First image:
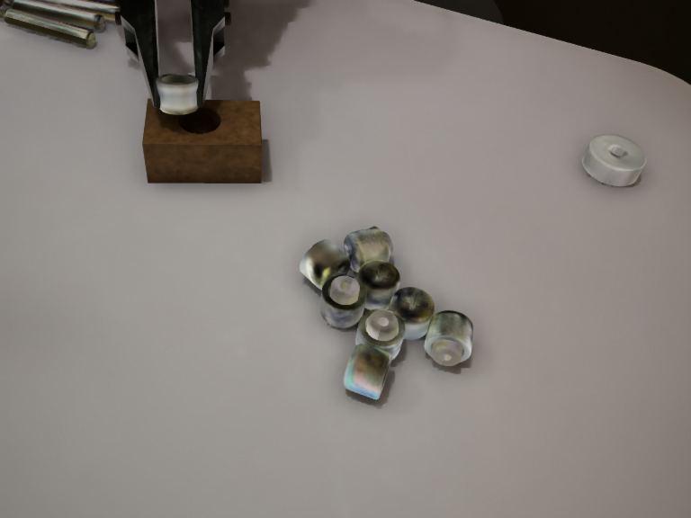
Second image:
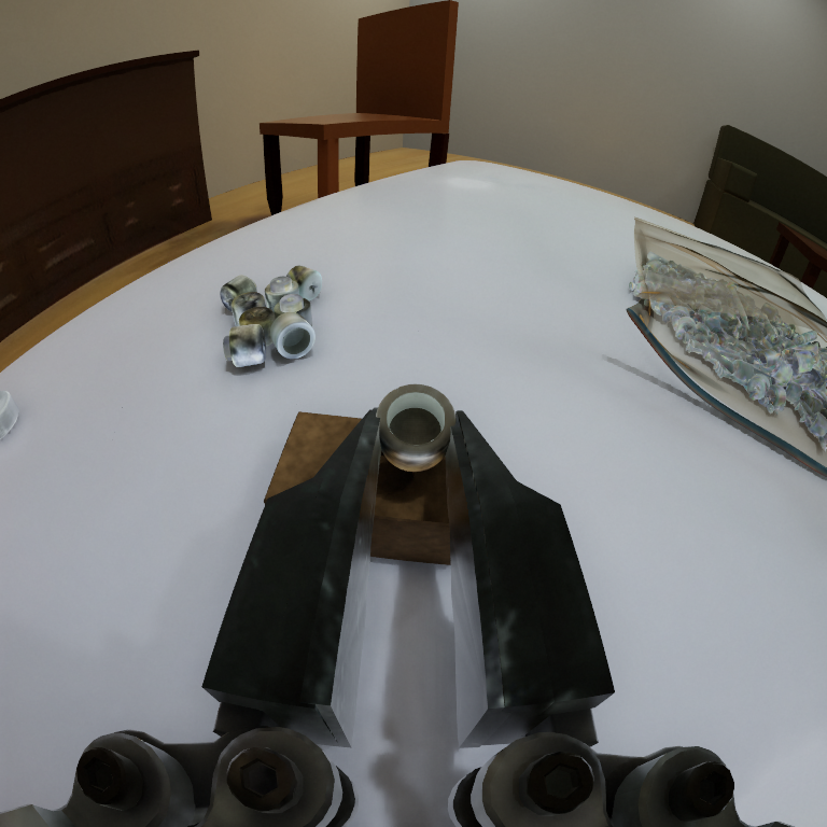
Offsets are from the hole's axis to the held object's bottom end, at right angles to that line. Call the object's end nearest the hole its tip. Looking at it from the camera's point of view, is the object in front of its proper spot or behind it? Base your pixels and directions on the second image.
behind

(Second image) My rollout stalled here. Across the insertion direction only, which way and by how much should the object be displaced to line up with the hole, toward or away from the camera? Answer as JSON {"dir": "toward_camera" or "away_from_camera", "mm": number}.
{"dir": "toward_camera", "mm": 1.5}

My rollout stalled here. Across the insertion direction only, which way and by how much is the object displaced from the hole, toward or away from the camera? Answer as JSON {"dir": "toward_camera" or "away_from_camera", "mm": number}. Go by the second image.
{"dir": "away_from_camera", "mm": 1.5}

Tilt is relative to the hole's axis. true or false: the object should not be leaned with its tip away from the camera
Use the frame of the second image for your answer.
true

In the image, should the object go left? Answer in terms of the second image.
Yes

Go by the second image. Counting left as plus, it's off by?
-7.2 mm

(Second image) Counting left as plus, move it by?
7.2 mm
